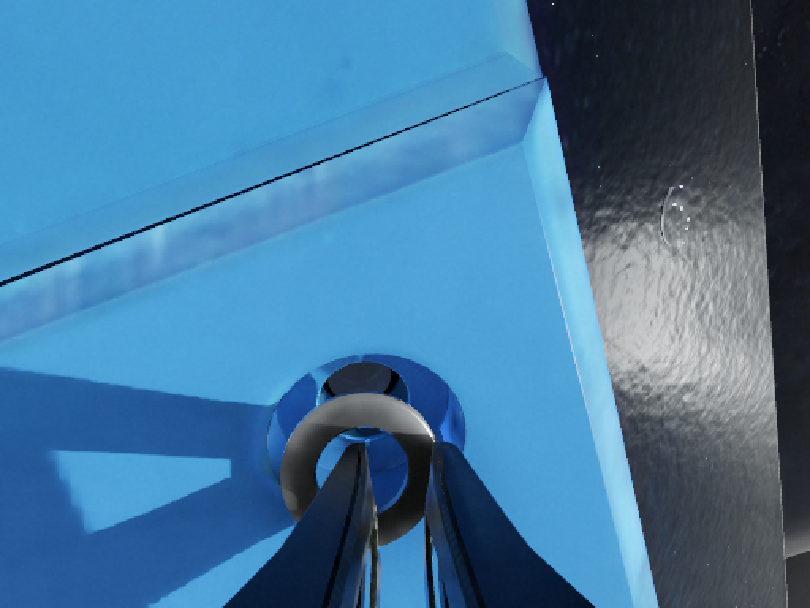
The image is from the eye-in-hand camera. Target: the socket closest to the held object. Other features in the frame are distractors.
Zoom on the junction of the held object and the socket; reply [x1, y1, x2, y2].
[200, 258, 550, 608]
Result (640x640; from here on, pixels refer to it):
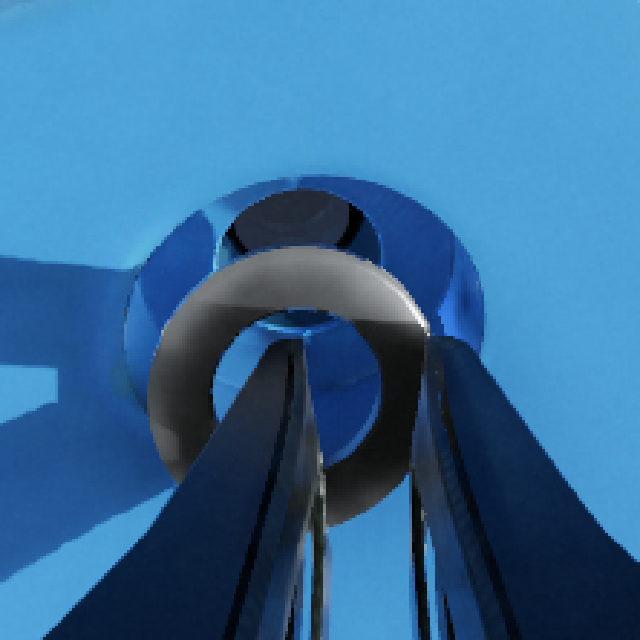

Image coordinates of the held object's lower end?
[296, 383]

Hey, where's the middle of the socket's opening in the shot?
[308, 337]

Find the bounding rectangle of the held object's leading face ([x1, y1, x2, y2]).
[149, 242, 435, 523]

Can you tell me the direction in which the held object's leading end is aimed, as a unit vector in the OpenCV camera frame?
[-0.16, -0.07, 0.99]

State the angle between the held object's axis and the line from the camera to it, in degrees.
22.0°

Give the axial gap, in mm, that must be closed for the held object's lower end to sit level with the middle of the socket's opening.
7.2 mm

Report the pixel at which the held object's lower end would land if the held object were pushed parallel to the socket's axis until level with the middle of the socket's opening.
[292, 341]

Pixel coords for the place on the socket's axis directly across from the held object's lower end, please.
[313, 380]

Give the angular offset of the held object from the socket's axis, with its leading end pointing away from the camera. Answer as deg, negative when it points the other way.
17.2

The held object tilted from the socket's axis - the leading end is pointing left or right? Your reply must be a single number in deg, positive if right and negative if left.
-2.6

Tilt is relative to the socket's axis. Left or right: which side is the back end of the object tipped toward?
Right
